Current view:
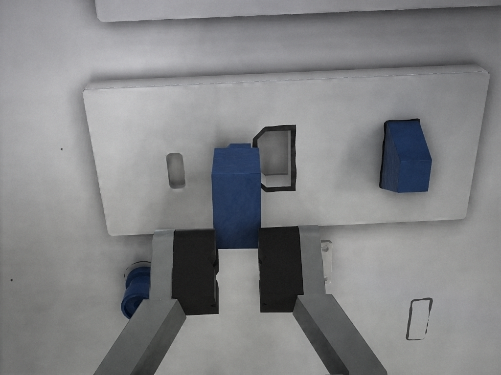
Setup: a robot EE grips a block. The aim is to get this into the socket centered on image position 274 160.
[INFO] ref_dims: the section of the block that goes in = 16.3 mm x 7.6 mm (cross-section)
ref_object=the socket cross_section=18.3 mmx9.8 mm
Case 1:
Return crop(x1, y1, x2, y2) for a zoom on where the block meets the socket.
crop(140, 70, 330, 260)
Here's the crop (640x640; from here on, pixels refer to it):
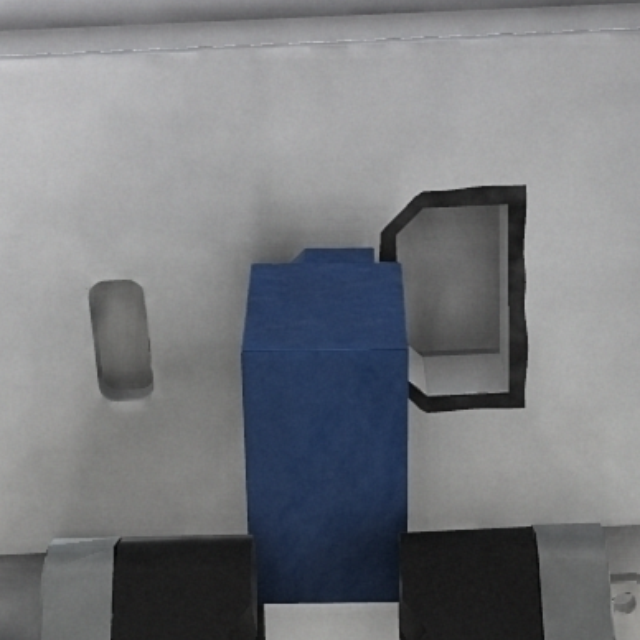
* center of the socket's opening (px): (453, 304)
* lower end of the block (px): (328, 338)
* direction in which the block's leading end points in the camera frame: [-0.02, -0.44, 0.90]
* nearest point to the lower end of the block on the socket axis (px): (459, 341)
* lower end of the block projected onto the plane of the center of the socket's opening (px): (327, 301)
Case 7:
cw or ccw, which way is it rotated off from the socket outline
cw
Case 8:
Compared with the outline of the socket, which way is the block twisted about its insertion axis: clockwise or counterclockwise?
It's twisted clockwise.
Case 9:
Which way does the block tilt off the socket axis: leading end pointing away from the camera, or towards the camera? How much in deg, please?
away, 1°
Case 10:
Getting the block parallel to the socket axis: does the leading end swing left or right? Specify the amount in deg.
left, 1°
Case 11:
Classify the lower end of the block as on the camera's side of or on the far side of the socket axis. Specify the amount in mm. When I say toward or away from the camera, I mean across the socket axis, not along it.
camera's side, 1.5 mm
